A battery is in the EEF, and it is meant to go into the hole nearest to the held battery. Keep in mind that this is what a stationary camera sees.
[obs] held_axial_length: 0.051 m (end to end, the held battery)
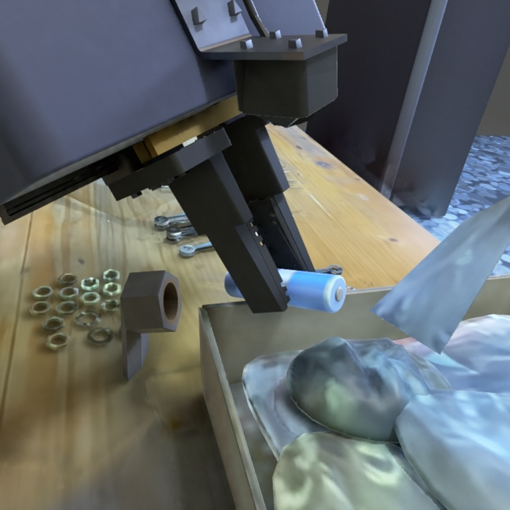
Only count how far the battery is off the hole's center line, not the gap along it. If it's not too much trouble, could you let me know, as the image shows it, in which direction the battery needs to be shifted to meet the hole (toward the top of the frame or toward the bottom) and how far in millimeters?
Toward the bottom of the frame, 8 mm

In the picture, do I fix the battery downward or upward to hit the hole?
Fix it downward in the picture.

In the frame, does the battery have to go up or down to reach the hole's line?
It has to go down in the frame.

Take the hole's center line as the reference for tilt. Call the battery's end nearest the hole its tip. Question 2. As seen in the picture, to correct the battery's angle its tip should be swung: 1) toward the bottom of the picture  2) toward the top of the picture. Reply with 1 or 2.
1

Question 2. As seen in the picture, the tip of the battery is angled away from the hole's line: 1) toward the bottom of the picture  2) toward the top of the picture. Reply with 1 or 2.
2

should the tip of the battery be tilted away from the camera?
no

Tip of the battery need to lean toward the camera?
Yes
